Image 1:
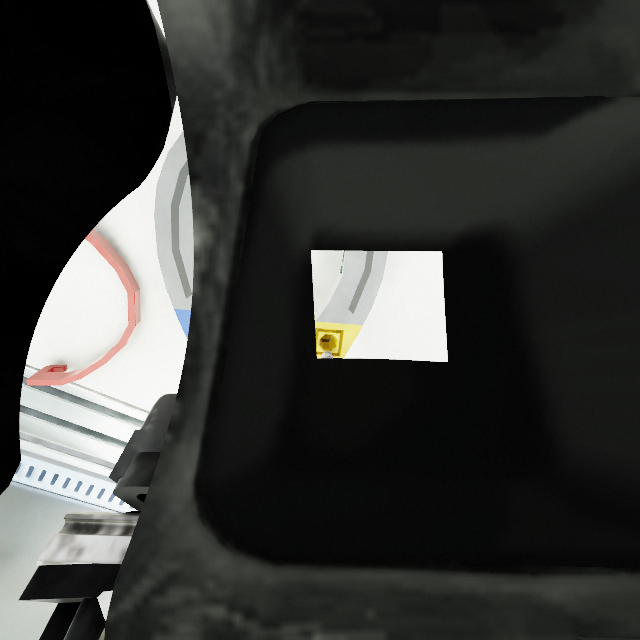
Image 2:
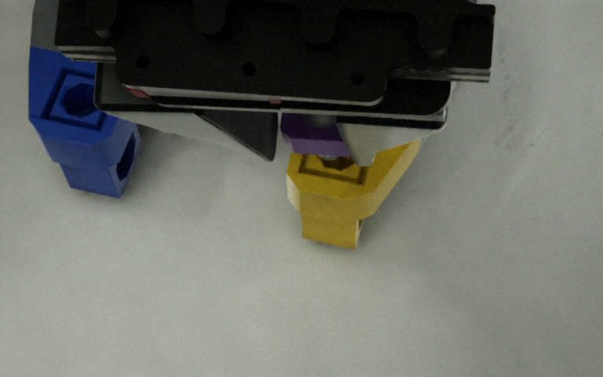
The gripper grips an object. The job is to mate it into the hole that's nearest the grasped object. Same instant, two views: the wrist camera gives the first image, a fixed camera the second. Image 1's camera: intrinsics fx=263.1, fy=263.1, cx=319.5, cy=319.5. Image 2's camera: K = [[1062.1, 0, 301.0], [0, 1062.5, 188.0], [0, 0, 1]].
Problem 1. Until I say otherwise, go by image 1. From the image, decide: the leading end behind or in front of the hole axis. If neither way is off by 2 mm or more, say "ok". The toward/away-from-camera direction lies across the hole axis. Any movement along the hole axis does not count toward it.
Behind
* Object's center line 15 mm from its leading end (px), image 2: (327, 131)
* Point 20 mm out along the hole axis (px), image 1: (331, 354)
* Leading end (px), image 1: (326, 353)
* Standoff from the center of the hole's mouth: 7.3 mm
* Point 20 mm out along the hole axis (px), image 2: (338, 115)
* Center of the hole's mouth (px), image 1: (328, 342)
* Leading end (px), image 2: (330, 152)
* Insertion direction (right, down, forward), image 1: [-0.06, -0.31, 0.95]
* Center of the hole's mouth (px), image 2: (337, 150)
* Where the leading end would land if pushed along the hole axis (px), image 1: (325, 349)
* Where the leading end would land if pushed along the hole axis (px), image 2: (330, 164)
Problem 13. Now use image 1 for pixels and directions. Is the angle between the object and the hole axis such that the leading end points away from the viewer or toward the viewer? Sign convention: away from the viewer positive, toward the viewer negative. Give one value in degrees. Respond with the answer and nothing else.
-8
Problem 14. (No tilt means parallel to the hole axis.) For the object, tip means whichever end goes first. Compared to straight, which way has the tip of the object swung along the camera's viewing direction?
Toward the camera
